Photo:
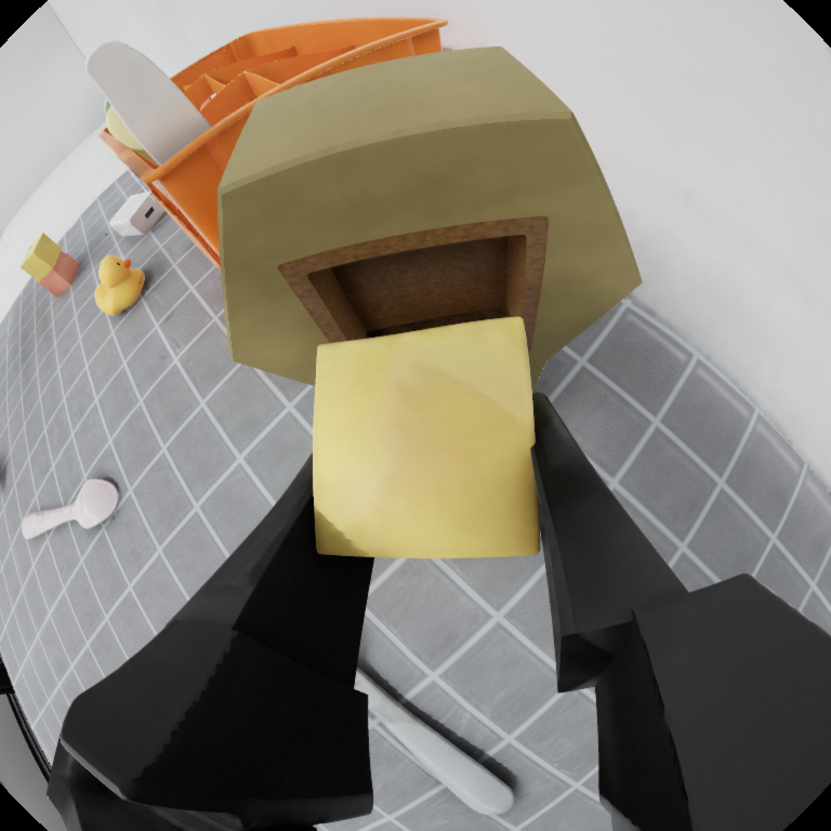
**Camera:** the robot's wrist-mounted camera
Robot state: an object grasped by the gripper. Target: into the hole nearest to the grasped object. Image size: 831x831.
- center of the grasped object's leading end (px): [439, 362]
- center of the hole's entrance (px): [433, 314]
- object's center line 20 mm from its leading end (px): [444, 464]
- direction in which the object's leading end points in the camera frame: [-0.03, -0.98, 0.20]
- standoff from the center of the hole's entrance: 11.5 mm
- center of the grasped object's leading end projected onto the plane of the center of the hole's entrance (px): [430, 315]
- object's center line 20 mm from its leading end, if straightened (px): [455, 461]
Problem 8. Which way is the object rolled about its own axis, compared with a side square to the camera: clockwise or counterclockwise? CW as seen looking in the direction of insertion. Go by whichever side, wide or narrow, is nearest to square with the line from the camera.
counterclockwise
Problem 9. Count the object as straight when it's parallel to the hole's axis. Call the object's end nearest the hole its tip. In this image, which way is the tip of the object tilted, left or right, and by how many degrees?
Right, 6 degrees
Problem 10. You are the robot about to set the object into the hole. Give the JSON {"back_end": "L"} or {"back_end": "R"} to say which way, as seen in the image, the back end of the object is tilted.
{"back_end": "L"}
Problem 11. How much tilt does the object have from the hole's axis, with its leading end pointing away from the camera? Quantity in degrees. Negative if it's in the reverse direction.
-8
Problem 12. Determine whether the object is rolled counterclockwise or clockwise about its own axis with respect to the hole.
counterclockwise
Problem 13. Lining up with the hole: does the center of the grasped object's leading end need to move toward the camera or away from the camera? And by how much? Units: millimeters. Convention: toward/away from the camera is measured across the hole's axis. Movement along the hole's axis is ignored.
0.2 mm toward
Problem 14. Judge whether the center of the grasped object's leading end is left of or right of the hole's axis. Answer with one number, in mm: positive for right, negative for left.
-0.5
